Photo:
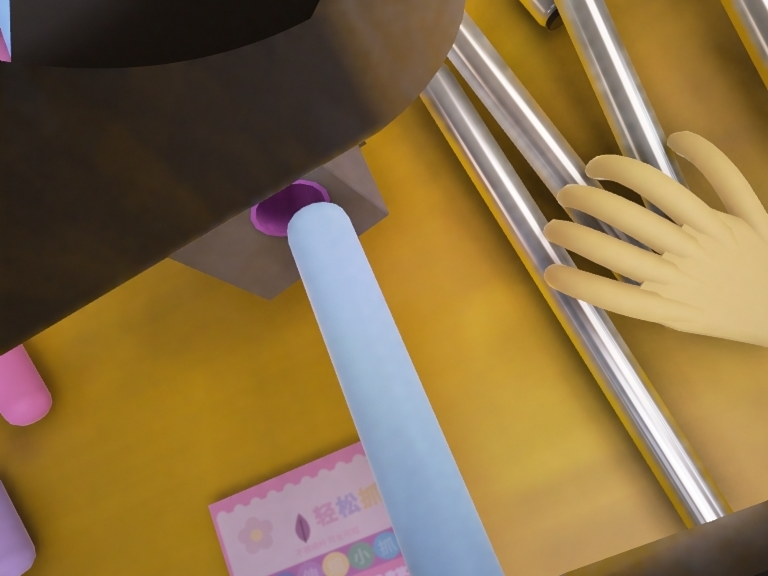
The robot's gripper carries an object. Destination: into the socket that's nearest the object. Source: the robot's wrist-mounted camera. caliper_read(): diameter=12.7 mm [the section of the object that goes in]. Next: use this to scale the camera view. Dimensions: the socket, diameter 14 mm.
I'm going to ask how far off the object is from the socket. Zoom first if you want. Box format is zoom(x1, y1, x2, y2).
zoom(160, 170, 490, 500)
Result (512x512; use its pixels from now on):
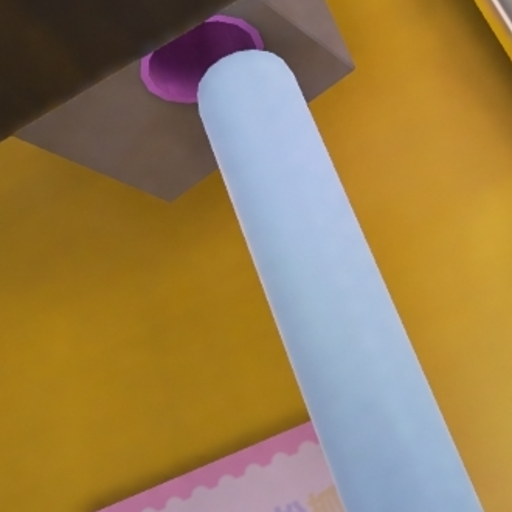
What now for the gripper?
Tilt the object's back end 3° nearer to the camera, pivoting on its leading end. Shift the object 4 mm to the left. Then slide it straight in.
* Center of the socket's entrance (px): x=203, y=61
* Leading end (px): x=240, y=77
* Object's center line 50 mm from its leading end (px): x=389, y=449
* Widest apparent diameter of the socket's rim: 110 px
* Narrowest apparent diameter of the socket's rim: 72 px
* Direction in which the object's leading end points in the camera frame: [-0.36, -0.81, 0.46]
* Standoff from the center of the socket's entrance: 4 mm
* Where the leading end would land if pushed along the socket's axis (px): x=231, y=52
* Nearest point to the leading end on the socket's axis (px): x=211, y=85
